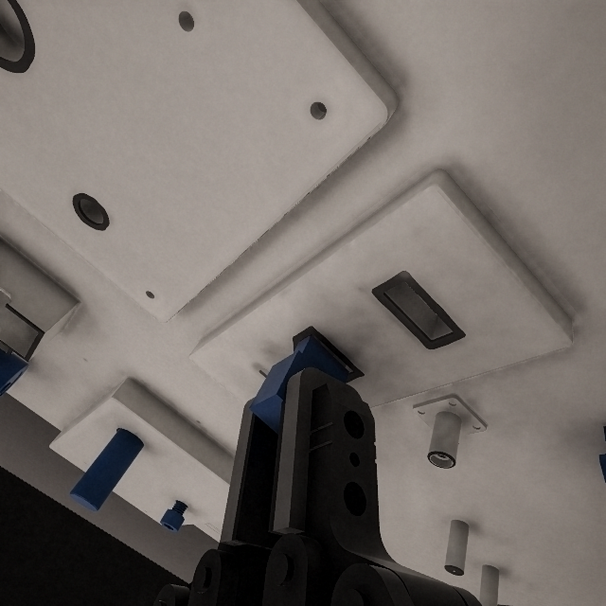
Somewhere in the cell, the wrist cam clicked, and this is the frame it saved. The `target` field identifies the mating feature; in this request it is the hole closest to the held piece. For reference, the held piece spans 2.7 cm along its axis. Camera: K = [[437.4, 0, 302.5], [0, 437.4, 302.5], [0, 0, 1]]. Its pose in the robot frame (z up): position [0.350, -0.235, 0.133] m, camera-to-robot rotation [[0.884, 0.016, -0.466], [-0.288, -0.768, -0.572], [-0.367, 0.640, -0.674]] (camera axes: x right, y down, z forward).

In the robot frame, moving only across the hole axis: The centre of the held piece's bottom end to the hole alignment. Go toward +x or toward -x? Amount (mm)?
1 mm -x
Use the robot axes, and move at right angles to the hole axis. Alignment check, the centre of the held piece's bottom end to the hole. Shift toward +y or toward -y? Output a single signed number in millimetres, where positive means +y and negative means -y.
-3
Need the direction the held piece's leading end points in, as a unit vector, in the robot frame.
[-0.07, -0.09, -0.99]
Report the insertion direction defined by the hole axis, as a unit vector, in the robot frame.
[0.00, 0.00, -1.00]
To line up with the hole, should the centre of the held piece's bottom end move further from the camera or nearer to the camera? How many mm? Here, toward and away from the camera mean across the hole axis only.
3 mm further
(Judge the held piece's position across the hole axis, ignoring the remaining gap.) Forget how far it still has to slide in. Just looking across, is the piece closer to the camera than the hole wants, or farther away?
closer
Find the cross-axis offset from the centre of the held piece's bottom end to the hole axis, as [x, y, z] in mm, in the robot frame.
[-1.4, -2.7, 0.0]
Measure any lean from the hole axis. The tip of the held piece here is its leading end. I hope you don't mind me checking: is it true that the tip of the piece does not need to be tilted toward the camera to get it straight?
No
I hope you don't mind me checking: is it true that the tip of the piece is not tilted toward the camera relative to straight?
Yes
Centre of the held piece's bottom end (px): (321, 358)
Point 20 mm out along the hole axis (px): (299, 409)
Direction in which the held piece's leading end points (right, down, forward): [0.32, -0.57, 0.76]
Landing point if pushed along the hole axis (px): (324, 351)
